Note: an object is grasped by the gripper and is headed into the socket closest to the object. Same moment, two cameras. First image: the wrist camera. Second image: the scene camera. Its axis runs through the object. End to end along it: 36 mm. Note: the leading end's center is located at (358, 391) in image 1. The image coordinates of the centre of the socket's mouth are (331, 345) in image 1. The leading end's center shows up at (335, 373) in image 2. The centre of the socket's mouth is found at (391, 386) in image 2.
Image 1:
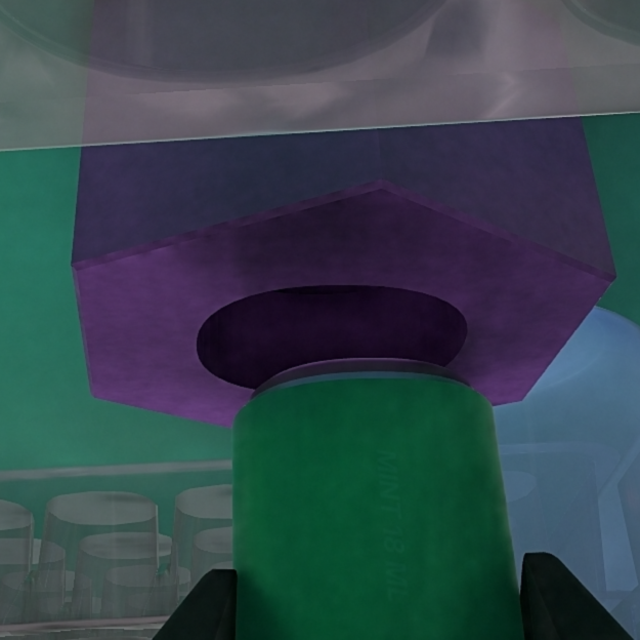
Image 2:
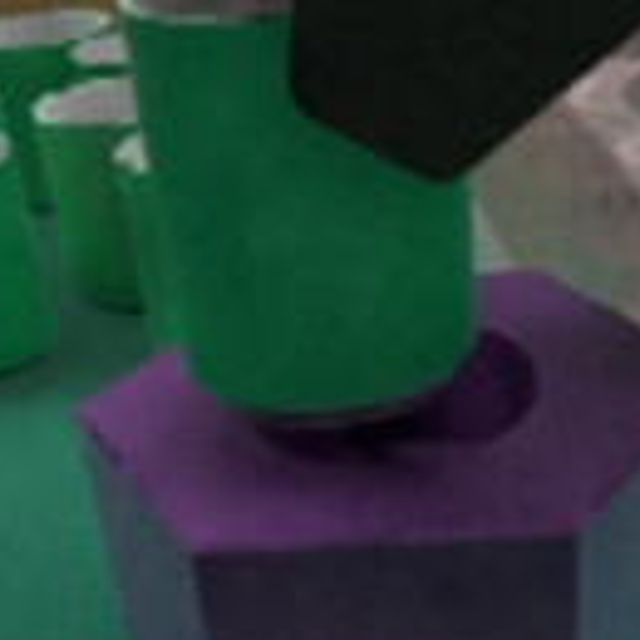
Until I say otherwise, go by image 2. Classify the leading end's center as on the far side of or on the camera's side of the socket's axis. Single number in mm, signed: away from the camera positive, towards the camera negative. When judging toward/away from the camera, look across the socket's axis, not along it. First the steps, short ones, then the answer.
Image 2: leading end at (335, 373), socket at (391, 386)
Image 1: leading end at (358, 391), socket at (331, 345)
Let g be the gap along the axis, d the offset away from image 2's camera, and s the offset to the right in image 2
s ≈ -5.4 mm
In image 2 it looks 1.7 mm out along the axis: 0.9 g + 0.43 d + 0.01 s = 1.7
In image 1 it looks 3.0 mm across the axis (right is positive): -1.0 d + 0.08 s = 3.0
Solving: g = 3.6 mm, d = -3.4 mm
Final answer: -3.4

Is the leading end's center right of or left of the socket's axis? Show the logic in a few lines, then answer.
Leading end at (335, 373), socket at (391, 386)
Gap along the axis ≈ 3.6 mm
Pushed straight in, it lands at (339, 407)
Its miss has a component of 54.1 px left
Scale that way ≈ 9.94 px/mm
Offset = 54.1 / 9.94 = 5.4 mm
Final answer: left
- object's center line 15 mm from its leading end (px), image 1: (368, 514)
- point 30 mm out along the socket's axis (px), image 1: (347, 610)
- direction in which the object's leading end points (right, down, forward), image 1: [-0.04, -0.86, 0.51]
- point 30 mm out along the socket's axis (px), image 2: (365, 72)
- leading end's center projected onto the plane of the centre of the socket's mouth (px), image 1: (356, 363)
